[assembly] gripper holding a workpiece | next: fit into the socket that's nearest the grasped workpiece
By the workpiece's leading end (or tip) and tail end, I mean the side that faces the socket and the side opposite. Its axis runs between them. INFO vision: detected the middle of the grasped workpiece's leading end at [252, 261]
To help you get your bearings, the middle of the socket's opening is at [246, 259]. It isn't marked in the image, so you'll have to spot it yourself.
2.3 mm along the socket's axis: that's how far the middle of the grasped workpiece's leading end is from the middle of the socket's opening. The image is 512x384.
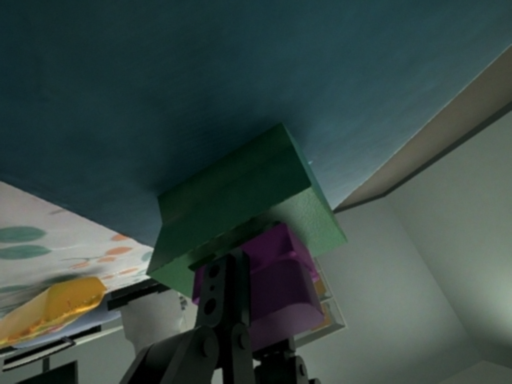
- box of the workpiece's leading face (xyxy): [193, 221, 310, 292]
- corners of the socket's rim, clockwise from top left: [185, 267], [278, 219], [306, 251], [221, 289]
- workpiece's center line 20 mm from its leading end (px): [255, 292]
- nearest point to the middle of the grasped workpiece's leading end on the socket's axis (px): [246, 262]
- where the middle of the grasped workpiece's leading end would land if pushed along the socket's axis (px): [251, 258]
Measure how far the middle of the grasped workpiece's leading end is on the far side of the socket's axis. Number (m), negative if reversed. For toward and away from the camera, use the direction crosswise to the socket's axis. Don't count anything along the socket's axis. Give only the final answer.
-0.0008
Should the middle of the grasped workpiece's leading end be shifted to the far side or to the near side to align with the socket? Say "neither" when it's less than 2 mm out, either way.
neither
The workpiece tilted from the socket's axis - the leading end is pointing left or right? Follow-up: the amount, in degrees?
1.8° left
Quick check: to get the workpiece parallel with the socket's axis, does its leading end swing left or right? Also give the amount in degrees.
1.8° right
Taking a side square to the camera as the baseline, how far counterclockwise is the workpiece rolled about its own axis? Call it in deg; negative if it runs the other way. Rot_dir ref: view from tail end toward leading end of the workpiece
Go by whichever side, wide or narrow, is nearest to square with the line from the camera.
30.2
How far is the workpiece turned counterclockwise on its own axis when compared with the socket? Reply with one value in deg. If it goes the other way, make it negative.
0.4
